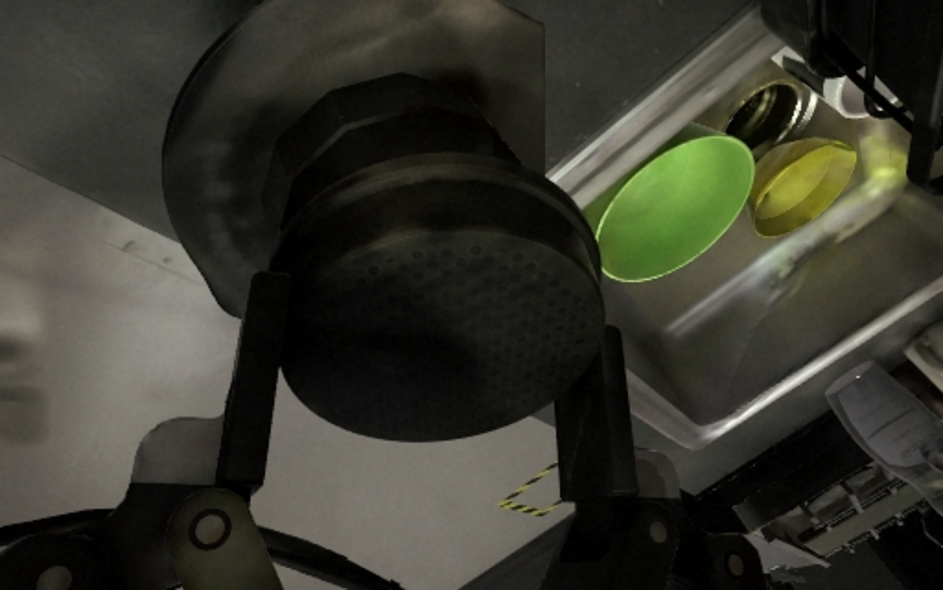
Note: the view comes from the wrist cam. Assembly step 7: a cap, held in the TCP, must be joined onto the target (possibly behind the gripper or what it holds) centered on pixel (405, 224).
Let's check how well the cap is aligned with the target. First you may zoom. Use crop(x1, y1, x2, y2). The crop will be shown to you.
crop(70, 20, 640, 590)
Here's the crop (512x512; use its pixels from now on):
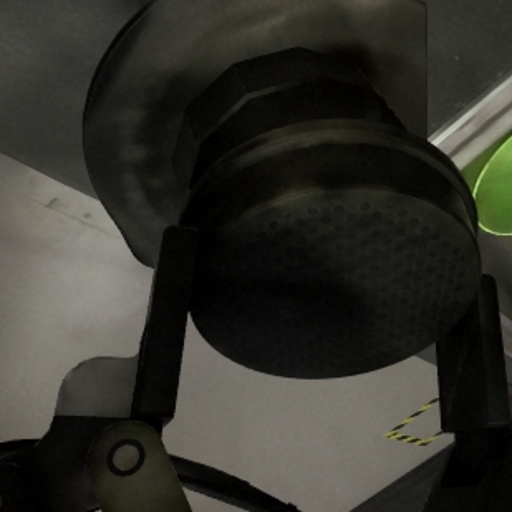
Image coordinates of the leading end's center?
[330, 246]
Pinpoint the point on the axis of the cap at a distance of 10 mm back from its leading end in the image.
[335, 275]
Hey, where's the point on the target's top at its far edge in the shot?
[334, 250]
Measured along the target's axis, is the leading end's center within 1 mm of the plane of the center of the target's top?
No
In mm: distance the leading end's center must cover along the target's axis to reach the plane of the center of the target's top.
21 mm
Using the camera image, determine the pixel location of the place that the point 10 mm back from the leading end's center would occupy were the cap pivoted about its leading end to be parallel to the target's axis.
[343, 274]
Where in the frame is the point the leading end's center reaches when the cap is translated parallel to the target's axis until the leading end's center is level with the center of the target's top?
[305, 193]
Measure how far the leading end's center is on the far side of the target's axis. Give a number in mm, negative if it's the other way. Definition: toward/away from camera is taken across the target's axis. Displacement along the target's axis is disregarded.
4
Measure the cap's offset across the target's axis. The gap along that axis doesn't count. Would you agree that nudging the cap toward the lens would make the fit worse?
No
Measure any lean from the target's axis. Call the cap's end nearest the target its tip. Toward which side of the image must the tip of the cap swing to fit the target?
Left
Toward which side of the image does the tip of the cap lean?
Right
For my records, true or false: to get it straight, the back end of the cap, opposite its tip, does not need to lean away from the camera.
False
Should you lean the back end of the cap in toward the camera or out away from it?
away
